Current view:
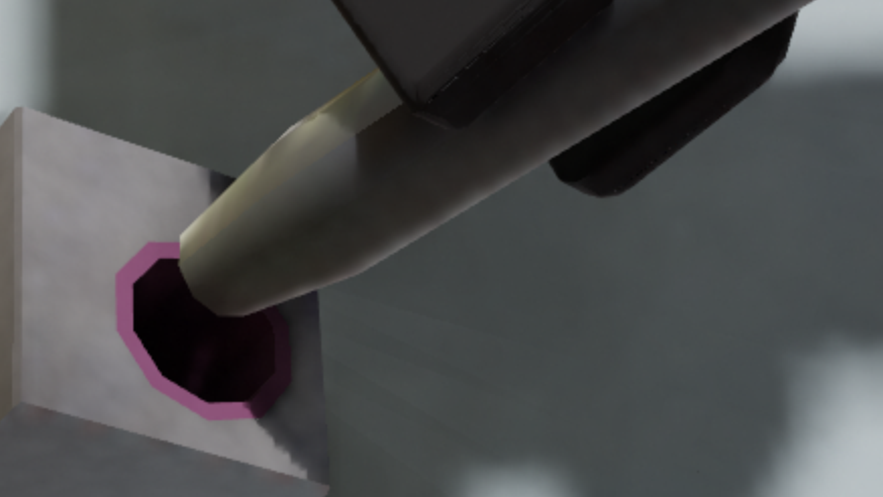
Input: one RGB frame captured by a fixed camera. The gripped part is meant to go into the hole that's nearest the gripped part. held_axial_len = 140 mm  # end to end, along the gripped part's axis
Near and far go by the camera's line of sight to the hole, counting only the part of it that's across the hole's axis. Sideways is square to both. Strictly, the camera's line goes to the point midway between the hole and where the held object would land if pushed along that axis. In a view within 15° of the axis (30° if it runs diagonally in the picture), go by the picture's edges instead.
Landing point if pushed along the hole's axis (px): (200, 289)
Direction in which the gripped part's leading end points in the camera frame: [-0.61, 0.28, 0.74]
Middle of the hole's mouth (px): (204, 329)
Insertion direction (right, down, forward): [-0.54, 0.44, 0.71]

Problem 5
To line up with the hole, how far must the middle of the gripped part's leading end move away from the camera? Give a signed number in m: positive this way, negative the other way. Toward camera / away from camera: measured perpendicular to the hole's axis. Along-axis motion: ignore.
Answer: -0.0022

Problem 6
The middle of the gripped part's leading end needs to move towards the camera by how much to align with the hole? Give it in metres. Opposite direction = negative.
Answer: 0.0022
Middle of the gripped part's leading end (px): (221, 267)
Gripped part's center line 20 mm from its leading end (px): (423, 136)

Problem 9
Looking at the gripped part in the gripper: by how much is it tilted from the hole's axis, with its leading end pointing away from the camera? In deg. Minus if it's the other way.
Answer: 5
